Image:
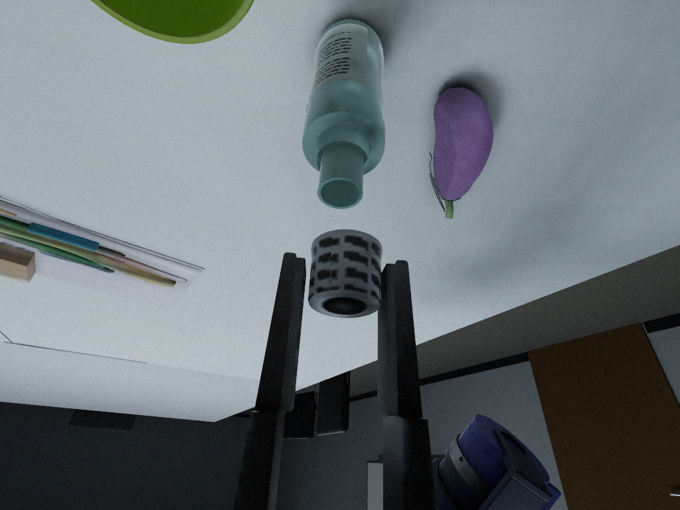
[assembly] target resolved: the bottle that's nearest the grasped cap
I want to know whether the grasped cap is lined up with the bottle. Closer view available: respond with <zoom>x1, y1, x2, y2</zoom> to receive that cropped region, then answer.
<zoom>250, 140, 440, 330</zoom>
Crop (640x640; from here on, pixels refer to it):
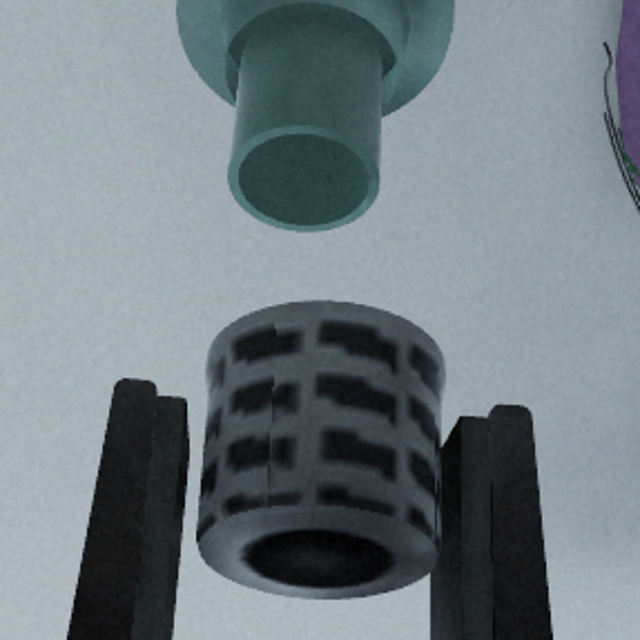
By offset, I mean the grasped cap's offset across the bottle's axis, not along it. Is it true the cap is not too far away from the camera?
Yes
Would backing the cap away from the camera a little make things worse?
No
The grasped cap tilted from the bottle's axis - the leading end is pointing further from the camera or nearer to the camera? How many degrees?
Nearer, 1.1°
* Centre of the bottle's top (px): (303,182)
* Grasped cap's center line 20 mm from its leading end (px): (318,531)
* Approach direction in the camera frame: [0.05, -0.84, 0.54]
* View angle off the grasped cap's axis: 57.8°
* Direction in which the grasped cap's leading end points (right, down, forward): [0.05, -0.85, 0.52]
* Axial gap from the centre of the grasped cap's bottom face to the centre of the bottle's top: 30 mm
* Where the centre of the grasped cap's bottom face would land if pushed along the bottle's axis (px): (334,174)
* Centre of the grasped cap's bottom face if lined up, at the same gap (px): (290,377)
